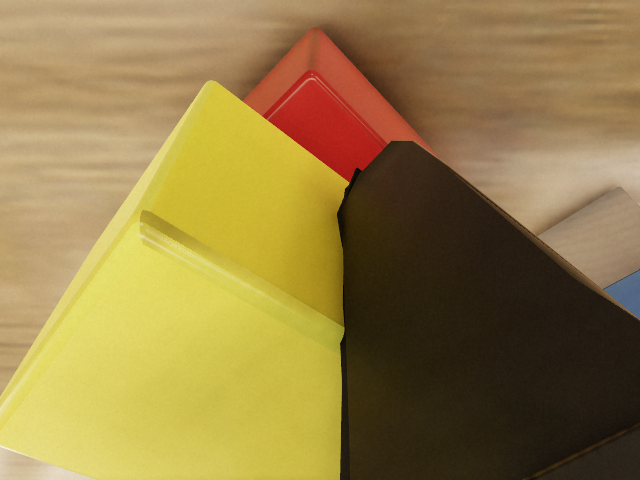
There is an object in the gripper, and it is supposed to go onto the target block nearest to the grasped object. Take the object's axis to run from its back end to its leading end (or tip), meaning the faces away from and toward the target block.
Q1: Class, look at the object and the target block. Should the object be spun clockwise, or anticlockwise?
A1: clockwise
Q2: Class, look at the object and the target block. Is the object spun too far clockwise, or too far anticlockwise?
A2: anticlockwise
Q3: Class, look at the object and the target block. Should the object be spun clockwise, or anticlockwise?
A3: clockwise
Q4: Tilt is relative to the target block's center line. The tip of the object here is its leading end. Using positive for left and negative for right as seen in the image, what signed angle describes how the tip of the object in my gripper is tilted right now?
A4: 2°
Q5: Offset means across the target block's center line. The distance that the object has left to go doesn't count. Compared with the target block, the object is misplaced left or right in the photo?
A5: Left
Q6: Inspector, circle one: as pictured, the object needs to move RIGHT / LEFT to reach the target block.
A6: Right
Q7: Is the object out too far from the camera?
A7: No
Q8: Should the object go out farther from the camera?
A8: Yes
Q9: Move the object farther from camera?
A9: Yes
